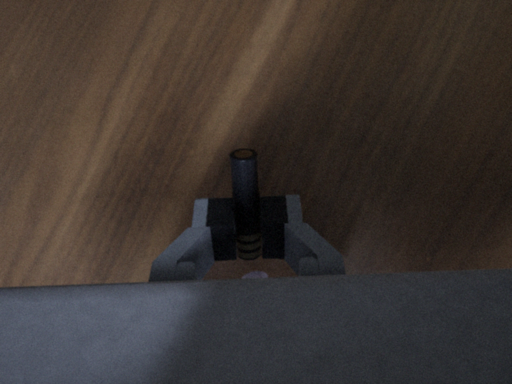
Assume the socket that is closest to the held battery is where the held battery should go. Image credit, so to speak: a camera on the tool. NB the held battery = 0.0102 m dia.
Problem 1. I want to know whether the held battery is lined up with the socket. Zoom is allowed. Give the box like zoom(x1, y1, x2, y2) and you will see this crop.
zoom(190, 160, 360, 330)
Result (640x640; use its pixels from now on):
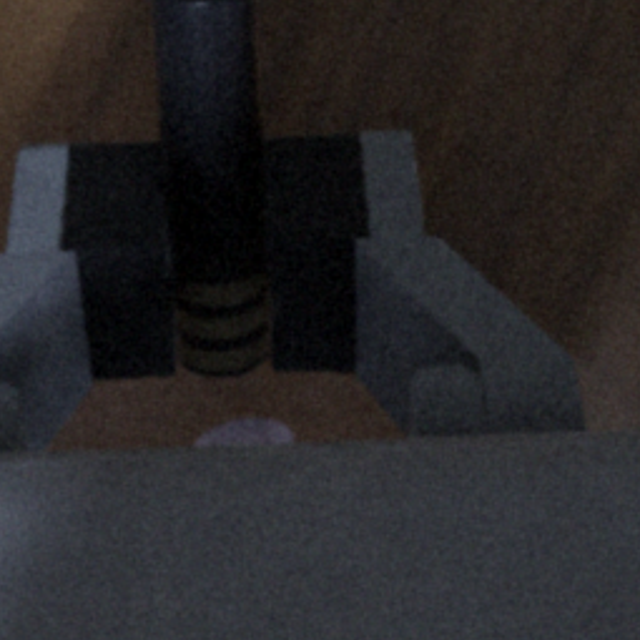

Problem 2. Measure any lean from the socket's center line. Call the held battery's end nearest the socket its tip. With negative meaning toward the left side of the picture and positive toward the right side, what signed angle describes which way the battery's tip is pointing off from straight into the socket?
-7°

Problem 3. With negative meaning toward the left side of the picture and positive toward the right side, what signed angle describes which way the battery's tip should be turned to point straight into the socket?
+7°

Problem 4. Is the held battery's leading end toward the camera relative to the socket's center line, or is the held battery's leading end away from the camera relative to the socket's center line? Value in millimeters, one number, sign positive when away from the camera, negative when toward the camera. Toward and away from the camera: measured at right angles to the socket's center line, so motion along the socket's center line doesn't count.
3.9

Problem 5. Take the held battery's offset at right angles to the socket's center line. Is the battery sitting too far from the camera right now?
Yes

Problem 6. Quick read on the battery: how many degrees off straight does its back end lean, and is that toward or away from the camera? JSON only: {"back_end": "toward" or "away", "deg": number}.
{"back_end": "toward", "deg": 8}

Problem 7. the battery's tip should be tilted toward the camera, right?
yes
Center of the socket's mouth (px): (241, 446)
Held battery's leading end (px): (223, 357)
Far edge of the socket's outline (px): (236, 419)
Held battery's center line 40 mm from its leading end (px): (203, 19)
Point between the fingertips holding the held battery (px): (219, 177)
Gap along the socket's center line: 8.6 mm
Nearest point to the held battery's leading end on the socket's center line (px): (227, 376)
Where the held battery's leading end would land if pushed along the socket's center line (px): (238, 427)
